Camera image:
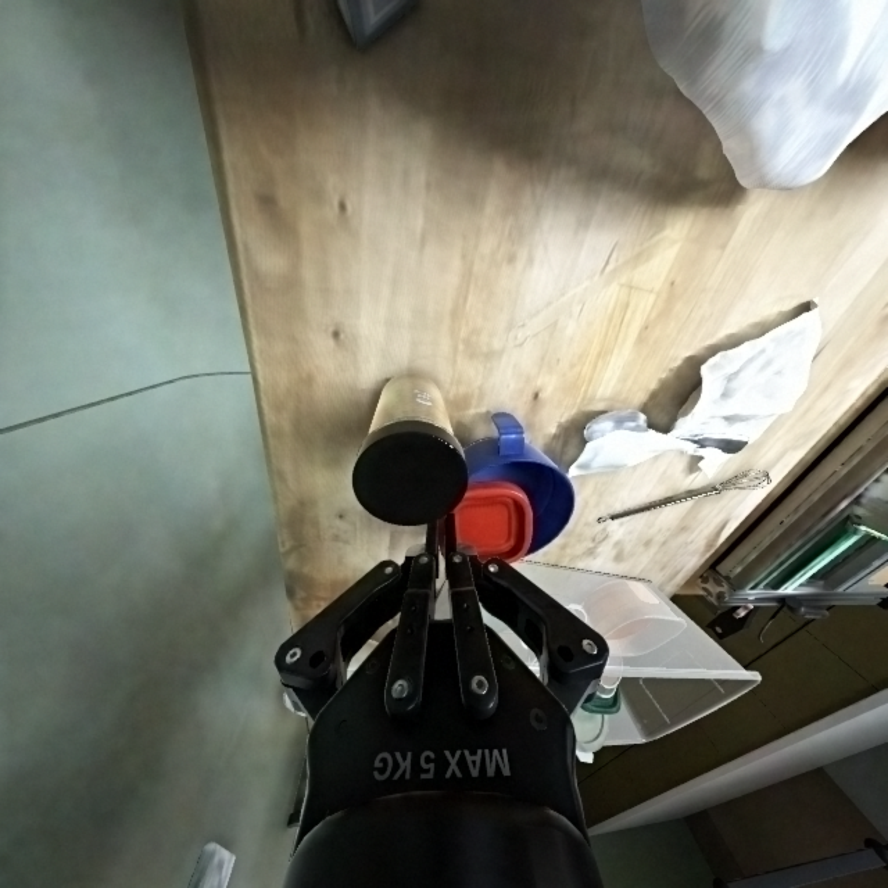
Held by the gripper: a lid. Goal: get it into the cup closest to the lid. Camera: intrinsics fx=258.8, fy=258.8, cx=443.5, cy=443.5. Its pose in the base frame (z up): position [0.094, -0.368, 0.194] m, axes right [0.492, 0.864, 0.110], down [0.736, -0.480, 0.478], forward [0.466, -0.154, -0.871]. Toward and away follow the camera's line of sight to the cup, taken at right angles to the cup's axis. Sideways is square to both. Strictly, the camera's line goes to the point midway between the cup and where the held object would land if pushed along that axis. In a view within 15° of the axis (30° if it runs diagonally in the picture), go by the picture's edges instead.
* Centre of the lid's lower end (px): (480, 524)
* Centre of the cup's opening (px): (508, 517)
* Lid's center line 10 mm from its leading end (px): (482, 533)
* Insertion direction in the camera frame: [-0.11, -0.48, 0.87]
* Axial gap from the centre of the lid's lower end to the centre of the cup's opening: 0.0083 m
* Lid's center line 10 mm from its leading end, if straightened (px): (484, 535)
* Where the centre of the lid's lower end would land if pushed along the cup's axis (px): (478, 516)
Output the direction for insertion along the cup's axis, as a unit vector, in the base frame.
[0.00, 0.00, -1.00]
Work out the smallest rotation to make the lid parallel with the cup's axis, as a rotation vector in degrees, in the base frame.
[0, 10, 0]
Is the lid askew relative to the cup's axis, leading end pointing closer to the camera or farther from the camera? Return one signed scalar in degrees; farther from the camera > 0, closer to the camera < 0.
10
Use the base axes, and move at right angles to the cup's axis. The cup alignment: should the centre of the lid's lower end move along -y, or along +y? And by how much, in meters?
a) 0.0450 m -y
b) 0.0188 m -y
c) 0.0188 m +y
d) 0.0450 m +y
c
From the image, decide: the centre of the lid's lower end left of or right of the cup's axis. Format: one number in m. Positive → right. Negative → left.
-0.0211
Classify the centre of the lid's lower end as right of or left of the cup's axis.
Left
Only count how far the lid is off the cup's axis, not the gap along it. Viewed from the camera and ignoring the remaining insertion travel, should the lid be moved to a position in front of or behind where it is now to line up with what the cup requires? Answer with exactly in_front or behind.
behind
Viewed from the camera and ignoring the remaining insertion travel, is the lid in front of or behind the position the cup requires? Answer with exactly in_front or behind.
in_front
